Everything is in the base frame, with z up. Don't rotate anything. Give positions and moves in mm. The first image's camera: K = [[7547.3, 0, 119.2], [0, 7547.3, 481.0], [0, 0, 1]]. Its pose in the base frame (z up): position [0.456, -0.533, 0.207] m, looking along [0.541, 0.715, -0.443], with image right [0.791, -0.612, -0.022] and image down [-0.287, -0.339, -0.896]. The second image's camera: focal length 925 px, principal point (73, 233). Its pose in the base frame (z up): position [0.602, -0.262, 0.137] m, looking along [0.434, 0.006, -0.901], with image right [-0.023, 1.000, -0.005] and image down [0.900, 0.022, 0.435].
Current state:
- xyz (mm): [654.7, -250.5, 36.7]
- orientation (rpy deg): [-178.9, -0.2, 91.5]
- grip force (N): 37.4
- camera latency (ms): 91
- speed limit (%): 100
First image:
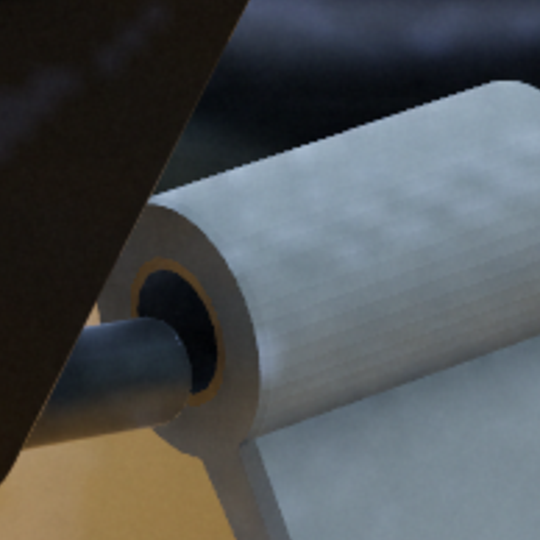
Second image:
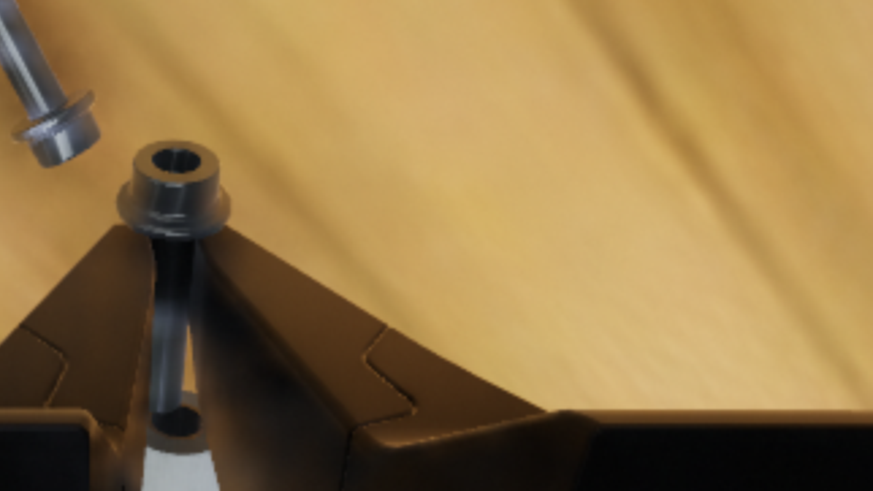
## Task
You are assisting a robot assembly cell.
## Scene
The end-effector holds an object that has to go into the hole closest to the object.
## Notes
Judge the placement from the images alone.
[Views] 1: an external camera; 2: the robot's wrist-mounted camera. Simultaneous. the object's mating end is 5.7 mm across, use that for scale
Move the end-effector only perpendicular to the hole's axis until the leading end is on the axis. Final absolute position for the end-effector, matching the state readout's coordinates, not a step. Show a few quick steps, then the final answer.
Now at [654.7, -250.5, 36.7]
Move by [0.0, 2.4, 0.4]
x: 654.7 + 0.0 = 654.7
y: -250.5 + 2.4 = -248.1
z: 36.7 + 0.4 = 37.1
Answer: [654.7, -248.1, 37.1]
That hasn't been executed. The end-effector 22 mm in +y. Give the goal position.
[654.7, -228.5, 36.7]
